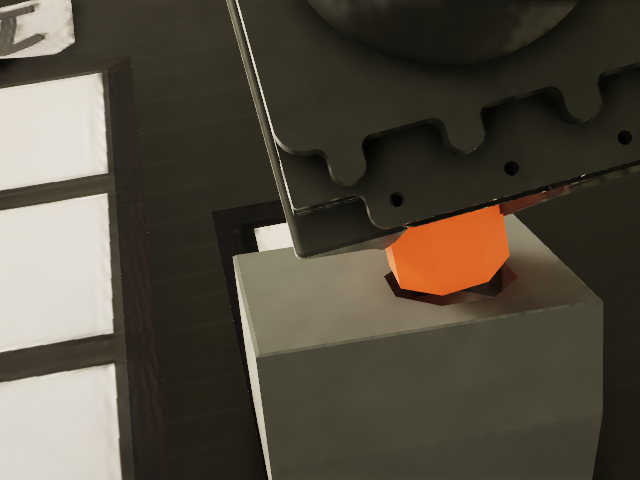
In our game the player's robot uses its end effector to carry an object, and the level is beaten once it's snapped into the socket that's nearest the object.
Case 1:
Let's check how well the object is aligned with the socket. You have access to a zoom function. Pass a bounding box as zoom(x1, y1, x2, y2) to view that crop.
zoom(350, 140, 570, 360)
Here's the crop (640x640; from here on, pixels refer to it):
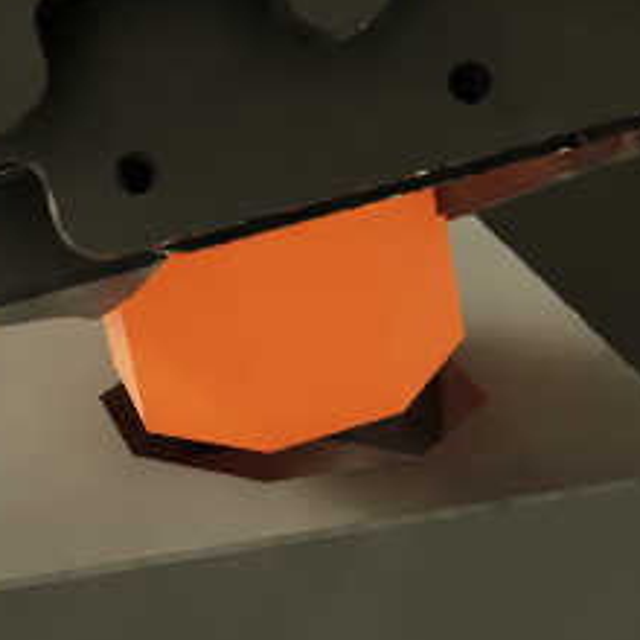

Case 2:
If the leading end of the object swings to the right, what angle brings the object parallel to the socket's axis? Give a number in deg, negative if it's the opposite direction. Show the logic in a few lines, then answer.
Leading end at [287, 353]
10 mm back along its center line: [268, 258]
If it were straight, that would be at [281, 249]
The difference has a component of 13.7 px to the left
At about 11.43 px/mm, that's 13.7 / 11.43 = 1.2 mm
Its rear end leans asin(1.2 / 10) = 7° that way, so its leading end points to the right
=> -7

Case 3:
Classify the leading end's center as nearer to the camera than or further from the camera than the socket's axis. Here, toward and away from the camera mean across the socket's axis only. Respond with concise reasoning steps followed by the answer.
Leading end at [287, 353], socket at [290, 398]
Gap along the axis ≈ 3.7 mm
Pushed straight in, it lands at [289, 391]
Its miss has a component of 6.8 px further from the camera
Scale that way ≈ 4.53 px/mm
Offset = 6.8 / 4.53 = 1.5 mm
=> further

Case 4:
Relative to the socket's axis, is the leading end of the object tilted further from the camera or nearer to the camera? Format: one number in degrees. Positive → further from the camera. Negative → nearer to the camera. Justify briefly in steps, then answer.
Leading end at [287, 353]
10 mm back along its center line: [268, 258]
If it were straight, that would be at [281, 249]
The difference has a component of 6.0 px nearer to the camera
At about 4.12 px/mm, that's 6.0 / 4.12 = 1.5 mm
Its rear end leans asin(1.5 / 10) = 9° that way, so its leading end points further from the camera
=> 9

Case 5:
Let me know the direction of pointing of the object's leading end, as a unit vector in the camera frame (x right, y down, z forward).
[0.23, 0.85, 0.48]

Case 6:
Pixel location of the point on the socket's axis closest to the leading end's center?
[288, 359]
